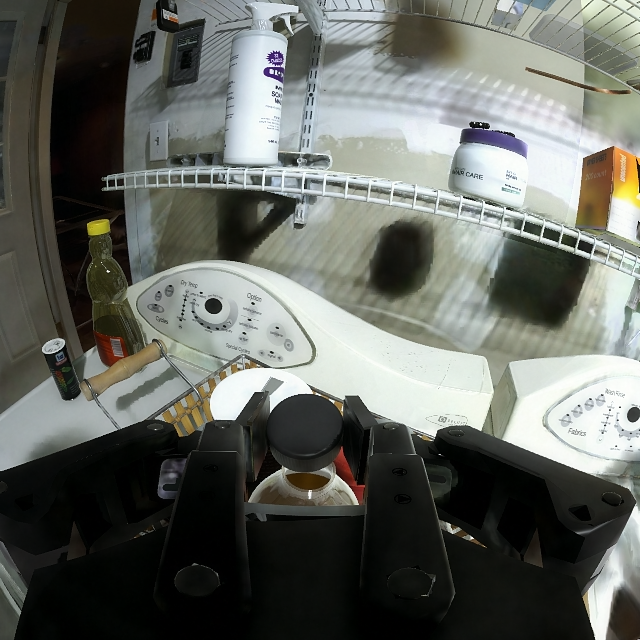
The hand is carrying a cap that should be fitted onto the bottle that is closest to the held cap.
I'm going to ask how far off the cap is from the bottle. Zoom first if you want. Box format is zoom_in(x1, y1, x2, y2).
zoom_in(250, 370, 410, 530)
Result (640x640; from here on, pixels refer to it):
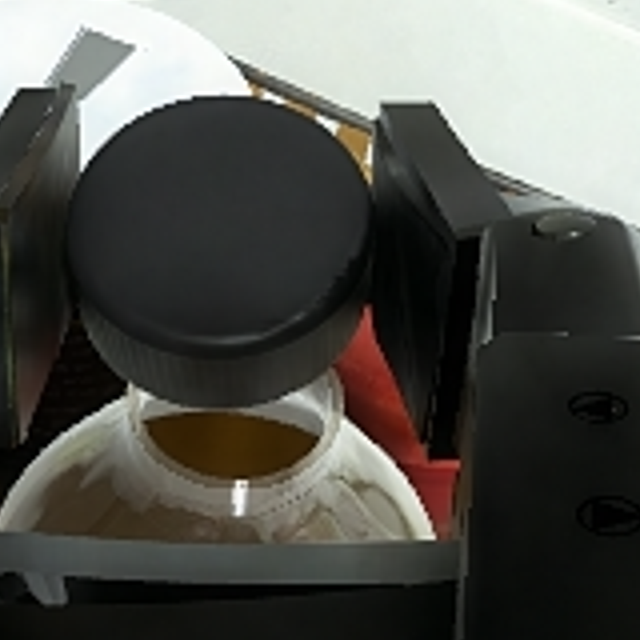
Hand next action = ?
Tilt the cap's upper end 3° right and 12° to the far side, pivoting on its leading end. Move the cap 3 mm right and 5 mm to the far side. Then guide it straight on.
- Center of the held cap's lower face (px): (223, 278)
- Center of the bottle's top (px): (234, 397)
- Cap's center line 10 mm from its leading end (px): (222, 229)
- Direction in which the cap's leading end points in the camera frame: [-0.03, 0.77, 0.64]
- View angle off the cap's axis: 28°
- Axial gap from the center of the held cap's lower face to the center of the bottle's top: 28 mm
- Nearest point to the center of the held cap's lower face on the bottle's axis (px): (255, 249)
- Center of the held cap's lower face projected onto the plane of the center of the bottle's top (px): (206, 425)
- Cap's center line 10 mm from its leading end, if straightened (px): (231, 213)
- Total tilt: 12°
